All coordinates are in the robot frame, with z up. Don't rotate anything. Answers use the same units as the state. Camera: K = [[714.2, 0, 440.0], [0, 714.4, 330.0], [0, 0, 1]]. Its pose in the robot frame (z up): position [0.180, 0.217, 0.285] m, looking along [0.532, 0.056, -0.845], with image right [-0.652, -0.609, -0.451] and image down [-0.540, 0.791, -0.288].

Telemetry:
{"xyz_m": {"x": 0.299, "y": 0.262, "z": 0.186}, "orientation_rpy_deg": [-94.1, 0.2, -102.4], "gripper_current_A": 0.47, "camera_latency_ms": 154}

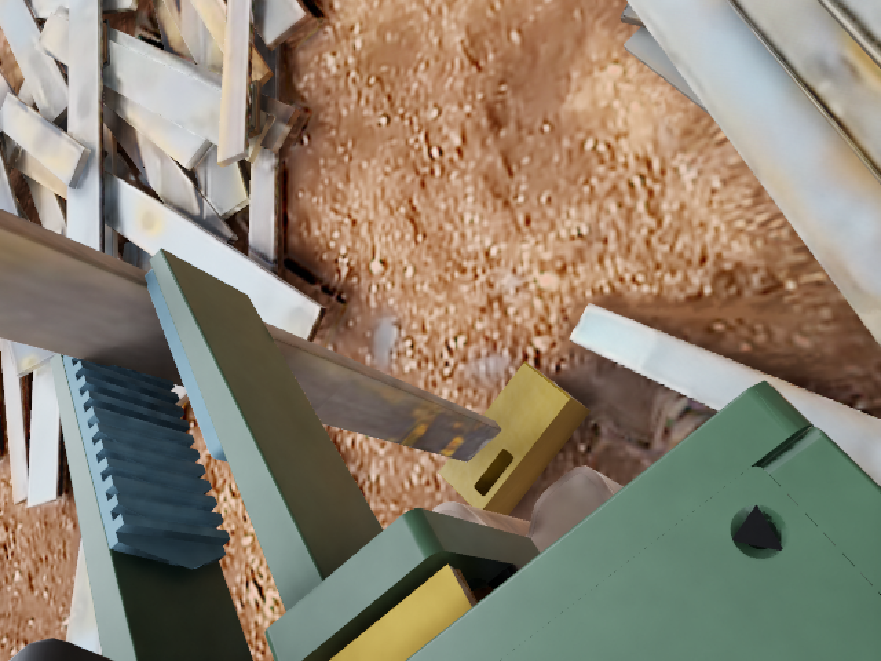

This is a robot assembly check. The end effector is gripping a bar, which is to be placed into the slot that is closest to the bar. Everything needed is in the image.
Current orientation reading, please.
[-94.1, 0.2, -102.4]

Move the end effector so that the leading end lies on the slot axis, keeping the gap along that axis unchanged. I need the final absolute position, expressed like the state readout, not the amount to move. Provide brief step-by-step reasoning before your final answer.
Now at {"x": 0.299, "y": 0.262, "z": 0.186}
Move by {"x": -0.009, "y": 0.008, "z": 0.000}
x: 0.299 - 0.009 = 0.290
y: 0.262 + 0.008 = 0.270
z: 0.186 + 0.000 = 0.186
So: {"x": 0.290, "y": 0.270, "z": 0.186}
